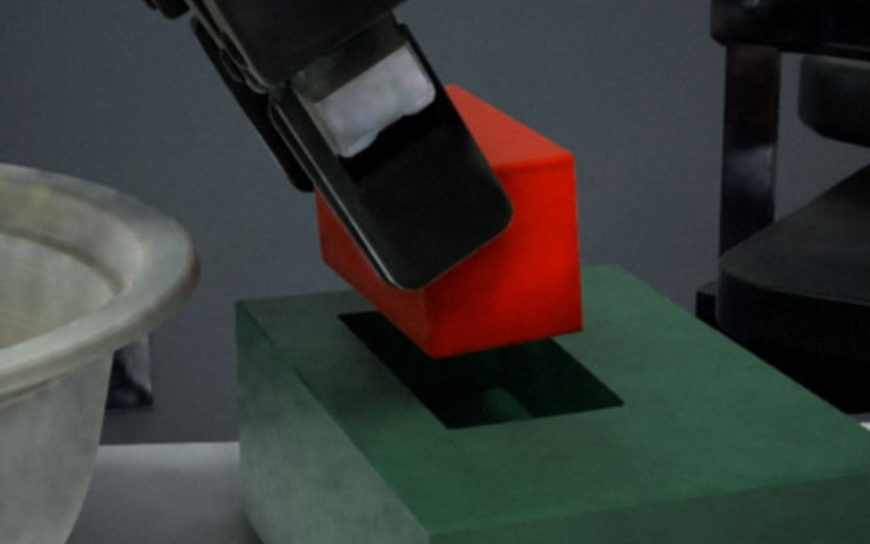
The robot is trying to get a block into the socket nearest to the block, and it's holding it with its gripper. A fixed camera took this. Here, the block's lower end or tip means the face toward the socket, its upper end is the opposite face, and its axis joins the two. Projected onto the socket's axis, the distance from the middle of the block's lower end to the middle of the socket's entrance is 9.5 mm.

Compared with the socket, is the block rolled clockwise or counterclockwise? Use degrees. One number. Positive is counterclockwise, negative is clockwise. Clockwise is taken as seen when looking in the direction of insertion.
1.3

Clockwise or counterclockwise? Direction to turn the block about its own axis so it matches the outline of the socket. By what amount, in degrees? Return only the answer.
1.3° clockwise

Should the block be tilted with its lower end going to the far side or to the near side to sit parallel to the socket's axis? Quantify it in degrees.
1.8° to the near side

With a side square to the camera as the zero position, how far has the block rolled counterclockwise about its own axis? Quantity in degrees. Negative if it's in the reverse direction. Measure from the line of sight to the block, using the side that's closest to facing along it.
19.8

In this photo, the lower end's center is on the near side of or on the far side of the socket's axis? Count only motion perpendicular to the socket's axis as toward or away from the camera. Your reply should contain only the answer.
far side

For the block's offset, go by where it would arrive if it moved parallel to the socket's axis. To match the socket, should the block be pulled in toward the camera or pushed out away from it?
Pulled in

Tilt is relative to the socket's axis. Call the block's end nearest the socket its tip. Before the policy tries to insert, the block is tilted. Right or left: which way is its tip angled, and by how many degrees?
Right, 3.5 degrees

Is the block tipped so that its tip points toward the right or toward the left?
Its tip points toward the right.
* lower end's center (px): (452, 296)
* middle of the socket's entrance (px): (479, 357)
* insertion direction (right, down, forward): [-0.01, 0.95, 0.30]
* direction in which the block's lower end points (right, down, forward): [0.05, 0.94, 0.33]
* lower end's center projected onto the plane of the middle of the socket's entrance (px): (452, 348)
